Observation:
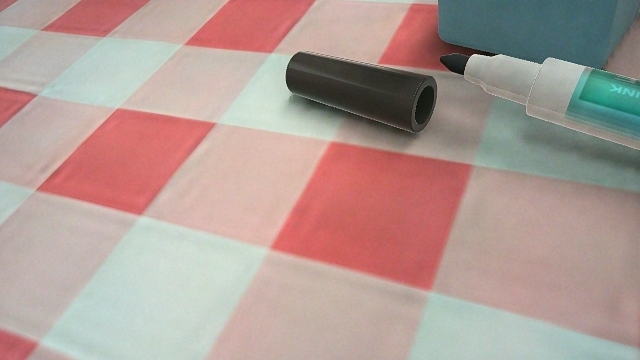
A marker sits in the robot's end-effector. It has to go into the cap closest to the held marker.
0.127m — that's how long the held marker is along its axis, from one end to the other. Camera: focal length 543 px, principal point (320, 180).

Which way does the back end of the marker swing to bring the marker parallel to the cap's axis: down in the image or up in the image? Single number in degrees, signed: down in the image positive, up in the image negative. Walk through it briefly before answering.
Leading end at (440, 58)
30 mm back along its center line: (552, 90)
If it were straight, that would be at (553, 82)
The difference has a component of 7.3 px down in the image
At about 4.22 px/mm, that's 7.3 / 4.22 = 1.7 mm
Its back end leans asin(1.7 / 30) = 3° that way, so its leading end points up in the image
Final answer: -3
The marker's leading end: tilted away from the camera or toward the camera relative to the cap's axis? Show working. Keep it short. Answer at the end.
Leading end at (440, 58)
30 mm back along its center line: (552, 90)
If it were straight, that would be at (553, 82)
The difference has a component of 1.7 px away from the camera
At about 0.82 px/mm, that's 1.7 / 0.82 = 2.1 mm
Its back end leans asin(2.1 / 30) = 4° that way, so its leading end points toward the camera
Final answer: toward
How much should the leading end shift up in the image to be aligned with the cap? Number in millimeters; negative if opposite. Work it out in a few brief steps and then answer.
Leading end at (440, 58), cap at (424, 105)
Gap along the axis ≈ 0.6 mm
Pushed straight in, it lands at (438, 58)
Its miss has a component of 49.0 px up in the image
Scale that way ≈ 3.73 px/mm
Offset = 49.0 / 3.73 = 13.1 mm
Final answer: -13.1
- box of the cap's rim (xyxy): [415, 85, 433, 124]
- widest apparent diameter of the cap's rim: 40 px
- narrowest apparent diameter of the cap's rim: 15 px
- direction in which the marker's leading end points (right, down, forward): [-0.83, -0.36, 0.43]
